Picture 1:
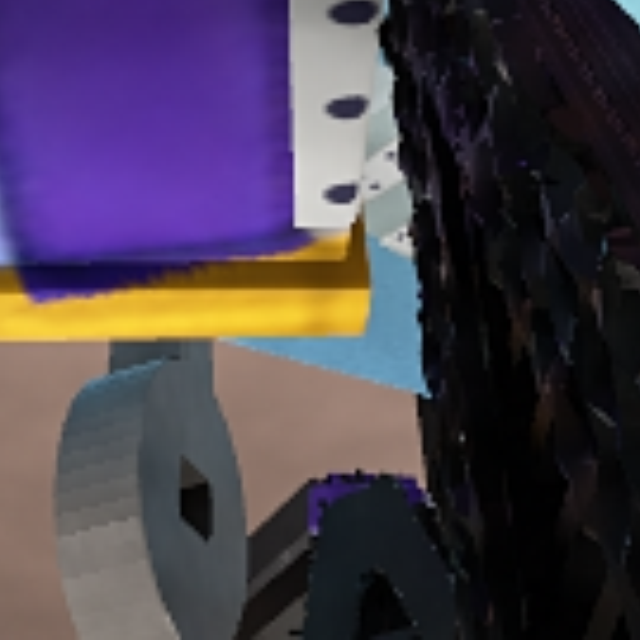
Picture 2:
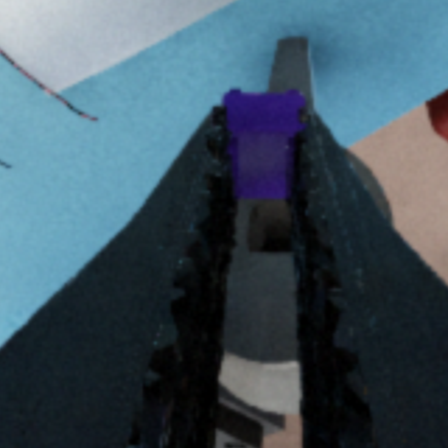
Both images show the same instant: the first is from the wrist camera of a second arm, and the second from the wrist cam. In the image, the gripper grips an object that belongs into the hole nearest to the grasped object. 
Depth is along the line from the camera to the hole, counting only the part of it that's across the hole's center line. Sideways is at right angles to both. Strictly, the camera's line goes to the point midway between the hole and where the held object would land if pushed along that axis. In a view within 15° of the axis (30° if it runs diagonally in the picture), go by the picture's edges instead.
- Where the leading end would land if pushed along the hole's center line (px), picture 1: (198, 542)
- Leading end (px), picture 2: (263, 180)
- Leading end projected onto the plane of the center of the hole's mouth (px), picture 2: (284, 259)
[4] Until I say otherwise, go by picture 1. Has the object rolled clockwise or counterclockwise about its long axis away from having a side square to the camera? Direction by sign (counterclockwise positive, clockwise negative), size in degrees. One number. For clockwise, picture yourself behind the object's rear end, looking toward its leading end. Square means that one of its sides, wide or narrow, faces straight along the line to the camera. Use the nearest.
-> -17
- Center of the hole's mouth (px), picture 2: (280, 226)
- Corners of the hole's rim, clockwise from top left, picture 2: (251, 202), (313, 201), (312, 252), (245, 252)
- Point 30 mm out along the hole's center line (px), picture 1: (325, 465)
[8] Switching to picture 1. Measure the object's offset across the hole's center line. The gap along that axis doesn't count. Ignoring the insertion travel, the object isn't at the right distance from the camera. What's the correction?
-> Move it farther from the camera.
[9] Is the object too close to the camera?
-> Yes.
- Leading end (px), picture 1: (313, 514)
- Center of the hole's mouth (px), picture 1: (195, 499)
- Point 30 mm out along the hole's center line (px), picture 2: (256, 135)
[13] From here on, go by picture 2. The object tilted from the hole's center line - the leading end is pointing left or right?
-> Left
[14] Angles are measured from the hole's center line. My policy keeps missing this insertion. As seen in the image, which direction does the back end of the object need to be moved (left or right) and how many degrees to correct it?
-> Left, 7 degrees
